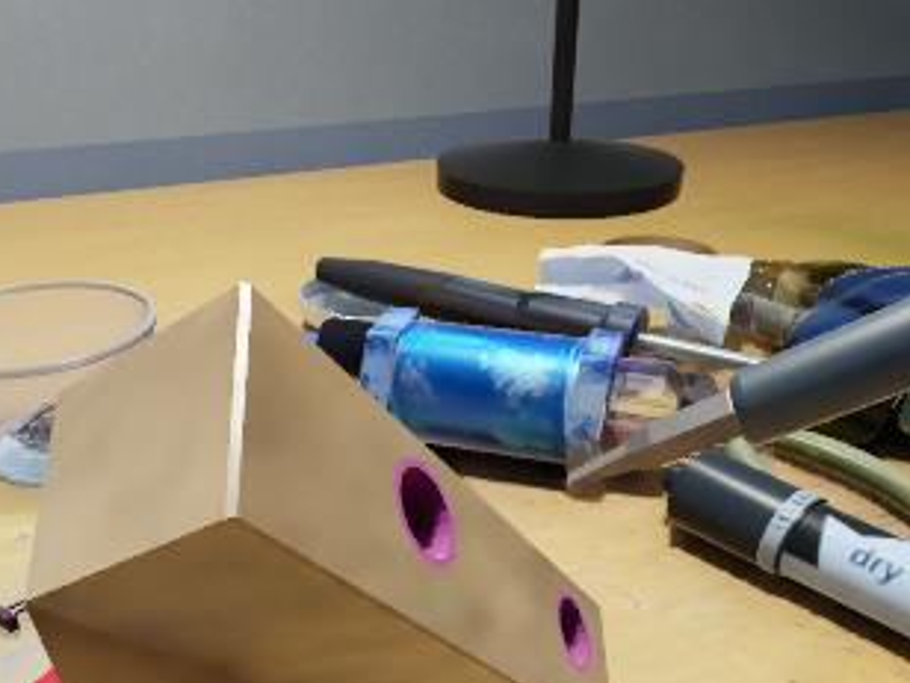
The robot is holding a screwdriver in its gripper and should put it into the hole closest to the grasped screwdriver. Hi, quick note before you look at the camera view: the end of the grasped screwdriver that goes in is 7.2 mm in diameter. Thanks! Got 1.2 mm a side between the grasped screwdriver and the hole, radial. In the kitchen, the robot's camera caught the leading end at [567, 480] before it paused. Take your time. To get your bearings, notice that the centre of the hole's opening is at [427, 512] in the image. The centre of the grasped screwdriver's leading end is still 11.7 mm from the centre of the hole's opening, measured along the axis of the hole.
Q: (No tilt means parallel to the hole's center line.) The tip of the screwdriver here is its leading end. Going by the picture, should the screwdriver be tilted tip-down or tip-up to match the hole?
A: tip-up
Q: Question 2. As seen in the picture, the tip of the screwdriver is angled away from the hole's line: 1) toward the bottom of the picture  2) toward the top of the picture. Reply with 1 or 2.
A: 1
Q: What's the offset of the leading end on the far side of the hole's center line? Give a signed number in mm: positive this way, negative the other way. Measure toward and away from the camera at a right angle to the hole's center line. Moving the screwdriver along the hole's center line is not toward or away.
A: 9.7
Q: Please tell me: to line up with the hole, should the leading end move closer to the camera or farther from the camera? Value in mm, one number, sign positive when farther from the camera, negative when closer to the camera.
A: -9.7
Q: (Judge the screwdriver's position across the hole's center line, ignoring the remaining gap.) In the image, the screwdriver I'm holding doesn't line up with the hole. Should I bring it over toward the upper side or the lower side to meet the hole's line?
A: upper
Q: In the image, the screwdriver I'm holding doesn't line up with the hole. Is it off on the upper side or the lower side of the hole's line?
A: lower
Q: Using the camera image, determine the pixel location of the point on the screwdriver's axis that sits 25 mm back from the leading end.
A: [824, 378]
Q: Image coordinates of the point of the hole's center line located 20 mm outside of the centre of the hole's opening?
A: [618, 443]
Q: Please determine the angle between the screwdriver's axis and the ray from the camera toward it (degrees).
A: 74 deg
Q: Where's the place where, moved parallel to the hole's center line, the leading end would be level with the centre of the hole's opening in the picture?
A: [469, 514]
